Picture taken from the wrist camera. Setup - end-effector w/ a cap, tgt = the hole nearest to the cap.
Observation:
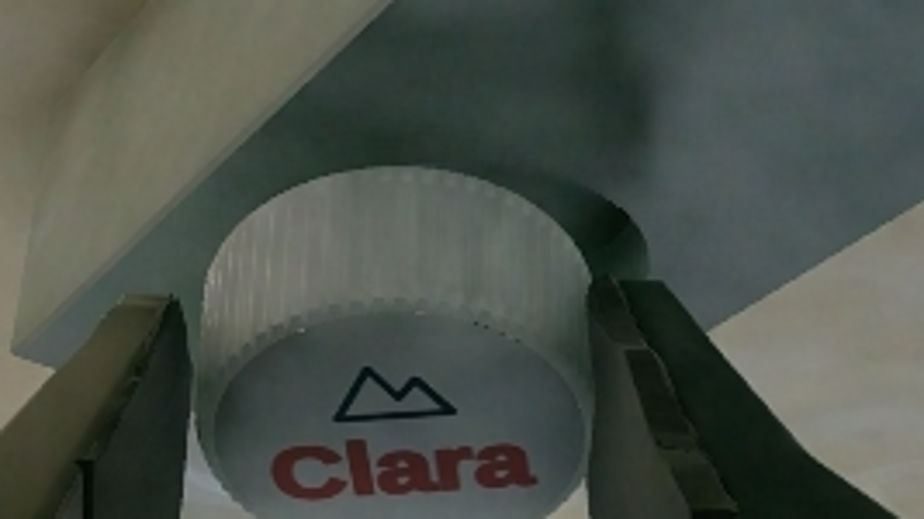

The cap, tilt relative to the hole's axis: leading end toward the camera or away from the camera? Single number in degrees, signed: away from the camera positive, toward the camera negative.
14
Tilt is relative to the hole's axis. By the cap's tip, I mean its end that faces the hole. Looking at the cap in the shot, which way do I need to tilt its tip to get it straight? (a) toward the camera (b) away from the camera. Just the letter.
a
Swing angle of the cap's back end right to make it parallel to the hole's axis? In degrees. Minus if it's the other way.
-1
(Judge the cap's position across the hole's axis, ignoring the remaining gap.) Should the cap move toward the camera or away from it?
away
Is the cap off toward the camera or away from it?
toward
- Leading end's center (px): [398, 311]
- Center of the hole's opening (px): [460, 267]
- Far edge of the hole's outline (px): [456, 358]
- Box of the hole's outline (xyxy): [272, 161, 648, 358]
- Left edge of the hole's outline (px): [272, 263]
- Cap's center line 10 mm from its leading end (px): [398, 409]
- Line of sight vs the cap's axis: 46°
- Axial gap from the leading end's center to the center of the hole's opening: 7 mm
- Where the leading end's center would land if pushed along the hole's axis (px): [401, 230]
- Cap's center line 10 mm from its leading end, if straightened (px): [395, 427]
